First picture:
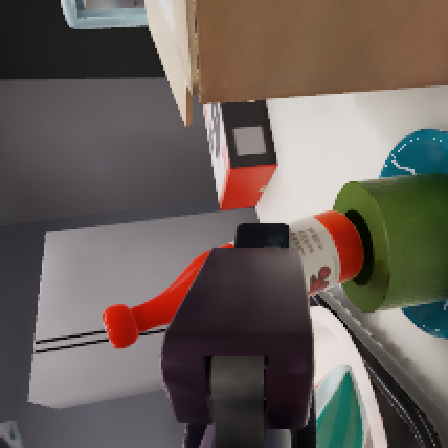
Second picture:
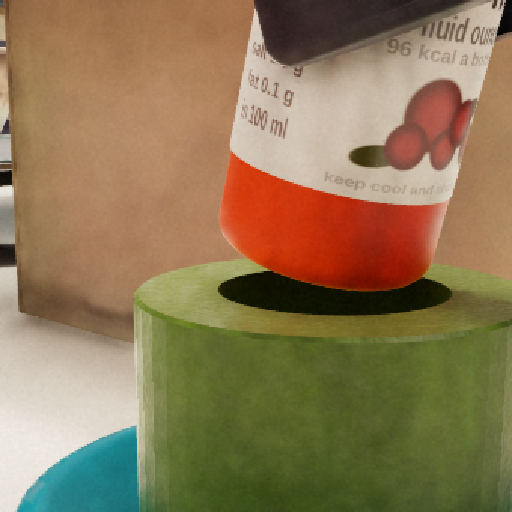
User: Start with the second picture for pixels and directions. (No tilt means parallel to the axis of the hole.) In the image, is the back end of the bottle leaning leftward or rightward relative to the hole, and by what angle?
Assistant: Rightward, 12°

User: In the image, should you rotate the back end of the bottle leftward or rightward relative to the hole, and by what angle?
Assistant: Leftward, 12°

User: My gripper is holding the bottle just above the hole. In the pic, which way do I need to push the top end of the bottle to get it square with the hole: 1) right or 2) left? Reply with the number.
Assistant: 2

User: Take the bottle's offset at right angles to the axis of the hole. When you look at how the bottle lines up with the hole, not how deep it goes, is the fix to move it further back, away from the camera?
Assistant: No

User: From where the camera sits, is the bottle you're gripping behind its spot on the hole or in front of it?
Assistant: Behind

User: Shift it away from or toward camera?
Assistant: Toward

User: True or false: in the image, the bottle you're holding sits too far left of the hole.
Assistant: True

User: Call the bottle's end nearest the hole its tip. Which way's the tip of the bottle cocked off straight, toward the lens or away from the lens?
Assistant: Away

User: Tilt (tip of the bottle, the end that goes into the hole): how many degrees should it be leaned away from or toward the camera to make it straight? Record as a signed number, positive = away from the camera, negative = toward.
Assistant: -9°
